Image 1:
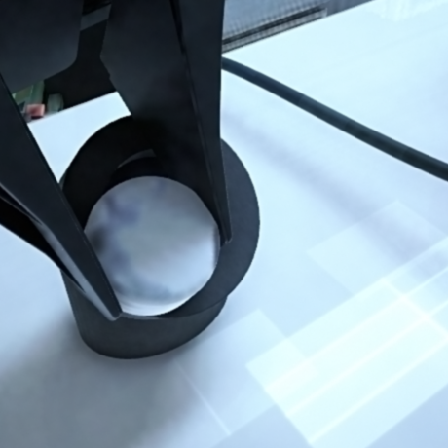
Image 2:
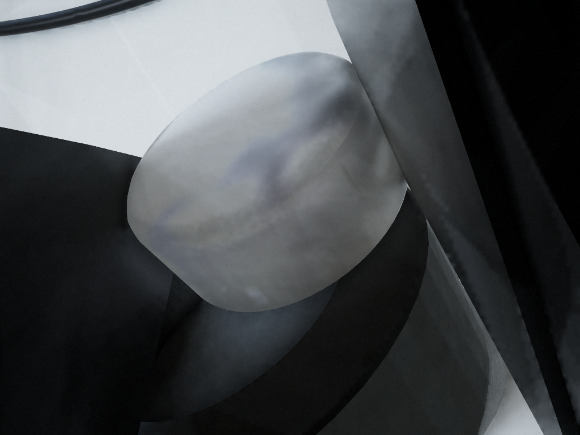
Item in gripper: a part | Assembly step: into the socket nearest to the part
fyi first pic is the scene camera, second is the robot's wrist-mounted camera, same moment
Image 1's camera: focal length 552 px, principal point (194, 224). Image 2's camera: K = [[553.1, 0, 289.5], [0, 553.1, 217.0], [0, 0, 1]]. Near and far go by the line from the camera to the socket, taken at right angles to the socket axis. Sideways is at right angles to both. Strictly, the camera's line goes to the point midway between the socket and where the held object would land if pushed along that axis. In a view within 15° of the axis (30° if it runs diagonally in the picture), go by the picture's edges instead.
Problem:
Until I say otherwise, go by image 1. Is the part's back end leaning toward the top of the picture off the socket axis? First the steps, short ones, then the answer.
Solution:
Leading end at (144, 253)
10 mm back along its center line: (150, 244)
If it were straight, that would be at (154, 249)
The difference has a component of 5.7 px toward the top of the picture
At about 3.2 px/mm, that's 5.7 / 3.2 = 1.8 mm
Its back end leans asin(1.8 / 10) = 10° that way, so its leading end points toward the bottom of the picture
Answer: yes
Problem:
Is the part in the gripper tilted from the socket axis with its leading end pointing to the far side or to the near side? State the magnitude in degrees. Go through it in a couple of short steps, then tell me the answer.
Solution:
Leading end at (144, 253)
10 mm back along its center line: (150, 244)
If it were straight, that would be at (154, 249)
The difference has a component of 0.7 px to the near side
At about 3.03 px/mm, that's 0.7 / 3.03 = 0.2 mm
Its back end leans asin(0.2 / 10) = 1° that way, so its leading end points to the far side
Answer: 1 degree to the far side
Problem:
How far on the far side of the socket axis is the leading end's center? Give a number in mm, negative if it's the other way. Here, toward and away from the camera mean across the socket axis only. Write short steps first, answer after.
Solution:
Image 1: leading end at (144, 253), socket at (167, 211)
Image 2: leading end at (290, 208), socket at (218, 299)
Let g be the gap along the axis, d the offset away from image 1's camera, and s the offset downward in image 1
s ≈ 8.9 mm
In image 1 it looks -13.5 mm out along the axis: 0.39 g + 0.92 d - 0.06 s = -13.5
In image 2 it looks 4.1 mm out along the axis: 0.87 g + 0.27 d + 0.41 s = 4.1
Solving: g = 5.6 mm, d = -16.5 mm
Answer: -16.5
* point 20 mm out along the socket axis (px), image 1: (188, 199)
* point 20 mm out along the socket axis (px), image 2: (146, 211)
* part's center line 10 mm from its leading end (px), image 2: (259, 167)
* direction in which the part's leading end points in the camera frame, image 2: [0.48, 0.64, 0.60]
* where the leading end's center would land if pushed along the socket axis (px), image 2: (306, 233)
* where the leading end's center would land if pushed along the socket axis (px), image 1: (139, 255)
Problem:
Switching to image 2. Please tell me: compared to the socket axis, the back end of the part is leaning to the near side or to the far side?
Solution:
near side
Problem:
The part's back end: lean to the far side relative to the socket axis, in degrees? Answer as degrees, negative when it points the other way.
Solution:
-10
